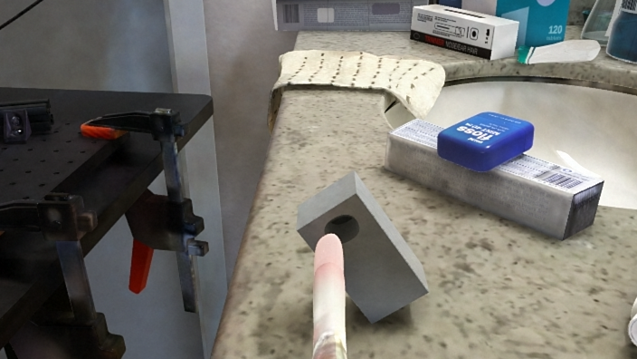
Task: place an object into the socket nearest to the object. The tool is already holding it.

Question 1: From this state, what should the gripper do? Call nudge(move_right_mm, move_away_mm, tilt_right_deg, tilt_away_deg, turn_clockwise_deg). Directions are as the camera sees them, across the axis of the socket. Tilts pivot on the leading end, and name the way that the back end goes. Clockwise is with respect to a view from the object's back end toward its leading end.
nudge(5.7, -4.3, 0, -1, 0)
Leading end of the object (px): x=328, y=239
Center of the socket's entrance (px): x=341, y=229
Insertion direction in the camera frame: [0.01, -0.50, 0.87]
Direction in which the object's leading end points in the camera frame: [0.01, -0.51, 0.86]
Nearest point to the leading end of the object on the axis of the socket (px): x=341, y=229
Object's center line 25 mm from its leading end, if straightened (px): x=328, y=269
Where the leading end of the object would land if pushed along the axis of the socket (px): x=328, y=239
